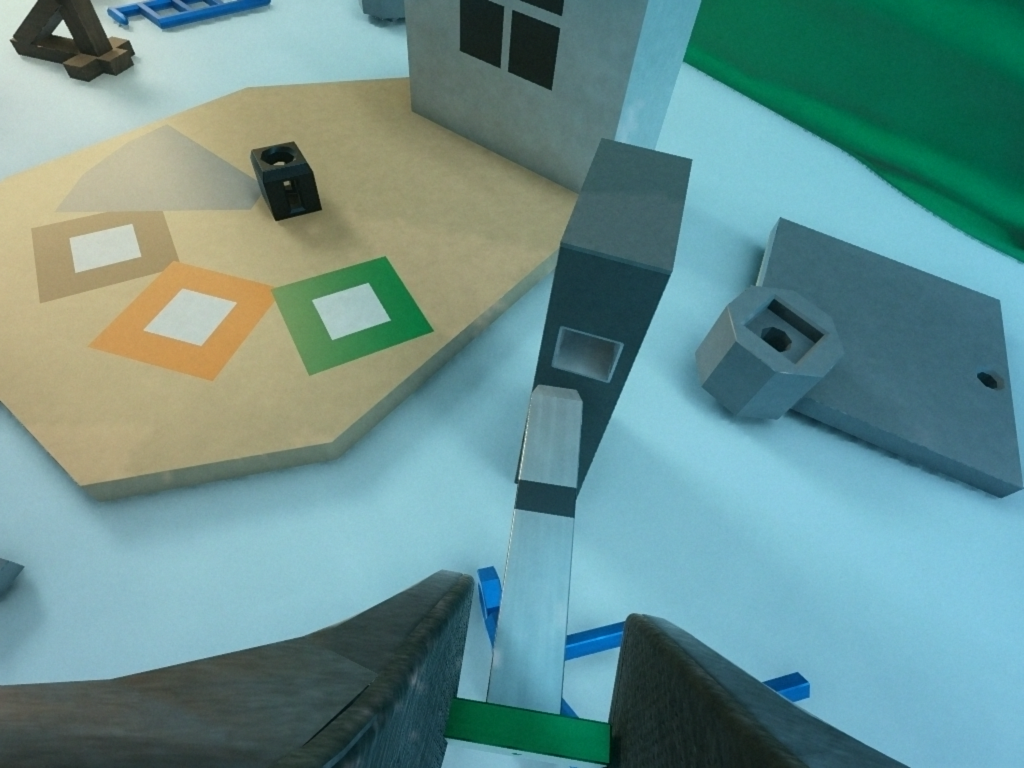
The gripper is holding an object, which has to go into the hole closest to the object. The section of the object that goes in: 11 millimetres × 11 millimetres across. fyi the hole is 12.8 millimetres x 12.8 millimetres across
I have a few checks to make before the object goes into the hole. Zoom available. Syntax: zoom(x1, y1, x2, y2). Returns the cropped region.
zoom(410, 290, 720, 600)
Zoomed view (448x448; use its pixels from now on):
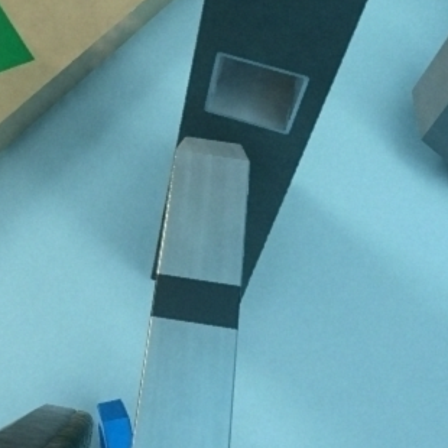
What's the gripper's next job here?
Tilt the object's tail end 9° to the left, pivoting on its leading end. Move the object 3.7 mm to the right and 5.7 mm toward the viewer. Then guide it straight in.
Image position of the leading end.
[210, 155]
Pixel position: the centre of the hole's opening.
[254, 94]
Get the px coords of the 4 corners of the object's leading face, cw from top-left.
[182, 132], [245, 141], [235, 177], [177, 168]
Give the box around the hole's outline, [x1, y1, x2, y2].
[207, 55, 305, 131]
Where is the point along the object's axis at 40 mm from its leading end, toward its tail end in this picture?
[181, 418]
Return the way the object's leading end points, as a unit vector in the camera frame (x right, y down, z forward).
[0.14, -0.78, 0.61]
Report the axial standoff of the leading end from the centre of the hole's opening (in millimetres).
9.3 mm
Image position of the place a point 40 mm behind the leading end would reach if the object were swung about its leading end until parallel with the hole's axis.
[130, 407]
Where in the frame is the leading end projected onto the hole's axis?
[240, 140]
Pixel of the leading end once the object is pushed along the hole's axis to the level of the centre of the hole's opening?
[224, 111]
